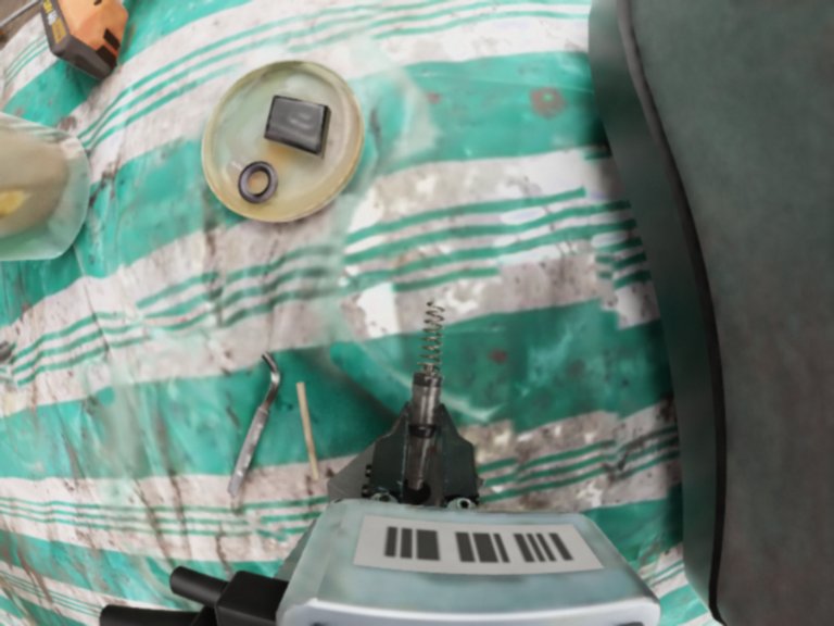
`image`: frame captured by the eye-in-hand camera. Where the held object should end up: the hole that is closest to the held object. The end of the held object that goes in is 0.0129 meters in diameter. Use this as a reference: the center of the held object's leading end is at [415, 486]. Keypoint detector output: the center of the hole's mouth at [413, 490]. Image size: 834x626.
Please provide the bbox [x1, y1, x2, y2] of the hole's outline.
[396, 478, 430, 504]
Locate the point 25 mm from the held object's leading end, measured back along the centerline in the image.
[420, 439]
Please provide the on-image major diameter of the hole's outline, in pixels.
35
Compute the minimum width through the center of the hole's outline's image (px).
26
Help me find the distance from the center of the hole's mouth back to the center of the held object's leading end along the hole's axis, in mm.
3.3
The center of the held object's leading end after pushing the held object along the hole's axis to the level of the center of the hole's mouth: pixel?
[414, 490]
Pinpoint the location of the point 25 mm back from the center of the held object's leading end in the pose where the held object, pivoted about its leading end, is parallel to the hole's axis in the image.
[420, 450]
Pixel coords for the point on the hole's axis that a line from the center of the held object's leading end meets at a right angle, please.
[414, 486]
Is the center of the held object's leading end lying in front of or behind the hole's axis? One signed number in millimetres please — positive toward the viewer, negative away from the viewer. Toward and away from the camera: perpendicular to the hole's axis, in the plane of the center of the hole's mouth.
-0.2
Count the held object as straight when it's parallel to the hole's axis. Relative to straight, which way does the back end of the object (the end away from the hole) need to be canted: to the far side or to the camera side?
Camera side
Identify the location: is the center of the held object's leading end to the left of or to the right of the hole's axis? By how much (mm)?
0.4 mm right
